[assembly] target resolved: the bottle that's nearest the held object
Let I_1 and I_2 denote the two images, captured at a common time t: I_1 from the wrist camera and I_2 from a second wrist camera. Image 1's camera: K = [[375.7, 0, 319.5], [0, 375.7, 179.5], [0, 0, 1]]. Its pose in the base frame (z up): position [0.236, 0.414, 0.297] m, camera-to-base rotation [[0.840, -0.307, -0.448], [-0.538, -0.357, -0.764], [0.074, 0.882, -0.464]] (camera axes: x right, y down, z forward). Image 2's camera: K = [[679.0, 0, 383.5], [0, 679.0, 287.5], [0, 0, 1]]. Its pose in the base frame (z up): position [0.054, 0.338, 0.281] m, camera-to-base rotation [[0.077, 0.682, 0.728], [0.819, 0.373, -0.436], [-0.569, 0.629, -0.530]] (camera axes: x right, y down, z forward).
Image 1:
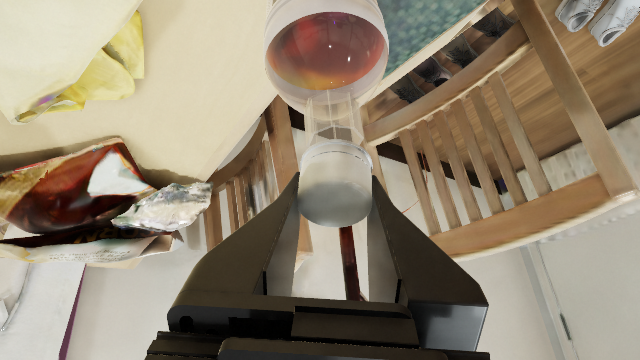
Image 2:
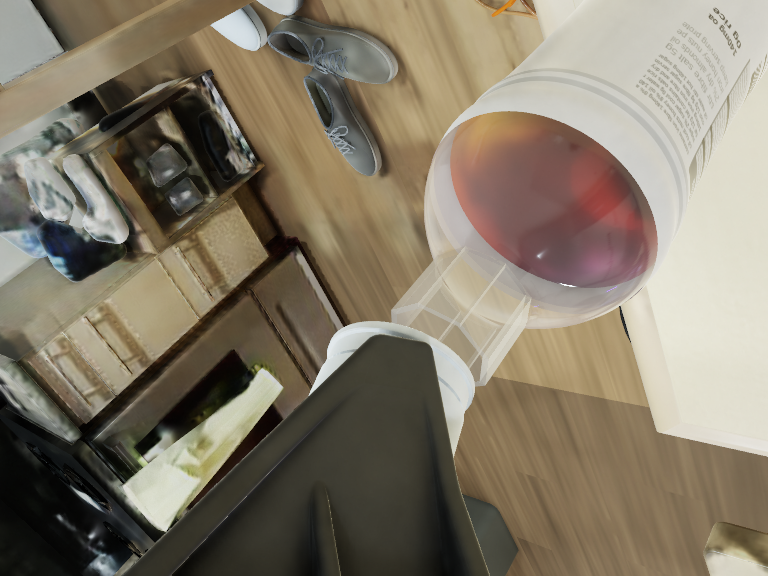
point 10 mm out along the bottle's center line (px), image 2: (411, 379)
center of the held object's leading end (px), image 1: (336, 165)
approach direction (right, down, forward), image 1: [-0.07, -0.88, 0.46]
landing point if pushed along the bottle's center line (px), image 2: (427, 337)
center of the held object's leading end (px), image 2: (401, 369)
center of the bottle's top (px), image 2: (437, 347)
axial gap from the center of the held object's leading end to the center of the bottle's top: 10.3 mm
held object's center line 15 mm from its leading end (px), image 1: (335, 191)

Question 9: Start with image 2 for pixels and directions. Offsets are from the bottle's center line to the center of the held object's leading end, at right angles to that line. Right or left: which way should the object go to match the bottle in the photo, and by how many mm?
Right, 3.0 mm

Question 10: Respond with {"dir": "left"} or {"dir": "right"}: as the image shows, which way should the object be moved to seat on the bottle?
{"dir": "right"}
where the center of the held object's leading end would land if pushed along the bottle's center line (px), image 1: (334, 146)
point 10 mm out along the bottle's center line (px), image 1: (337, 161)

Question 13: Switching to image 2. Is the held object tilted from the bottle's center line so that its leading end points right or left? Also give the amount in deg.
15° left

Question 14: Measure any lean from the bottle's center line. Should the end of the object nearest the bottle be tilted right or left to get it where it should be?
right

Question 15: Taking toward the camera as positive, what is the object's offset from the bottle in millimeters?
0.8 mm

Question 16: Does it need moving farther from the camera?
Yes.
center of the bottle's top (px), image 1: (335, 142)

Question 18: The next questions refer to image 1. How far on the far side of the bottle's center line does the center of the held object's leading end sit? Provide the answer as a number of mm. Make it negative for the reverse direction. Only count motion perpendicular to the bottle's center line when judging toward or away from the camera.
+3.1

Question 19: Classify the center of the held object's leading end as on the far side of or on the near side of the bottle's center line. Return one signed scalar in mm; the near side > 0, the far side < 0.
-3.1
